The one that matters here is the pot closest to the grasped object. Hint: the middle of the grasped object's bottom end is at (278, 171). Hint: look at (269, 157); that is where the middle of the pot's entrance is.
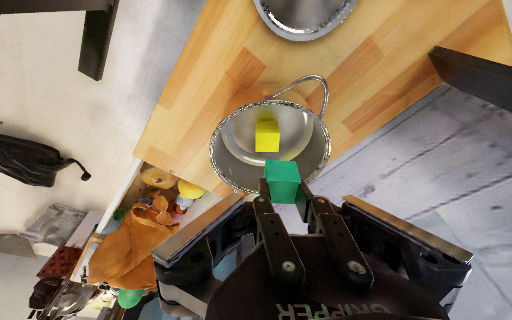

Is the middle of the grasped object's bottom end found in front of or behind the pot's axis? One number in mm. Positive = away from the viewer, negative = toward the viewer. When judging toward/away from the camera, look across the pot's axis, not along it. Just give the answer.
1.2
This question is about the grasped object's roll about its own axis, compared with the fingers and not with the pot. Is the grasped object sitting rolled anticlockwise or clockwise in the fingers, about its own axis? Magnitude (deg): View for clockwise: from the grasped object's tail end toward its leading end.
clockwise, 2 deg
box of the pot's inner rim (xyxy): [213, 104, 326, 193]
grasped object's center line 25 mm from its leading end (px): (281, 189)
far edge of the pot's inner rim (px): (274, 193)
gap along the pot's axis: 21.5 mm
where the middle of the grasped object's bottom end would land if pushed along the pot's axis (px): (276, 157)
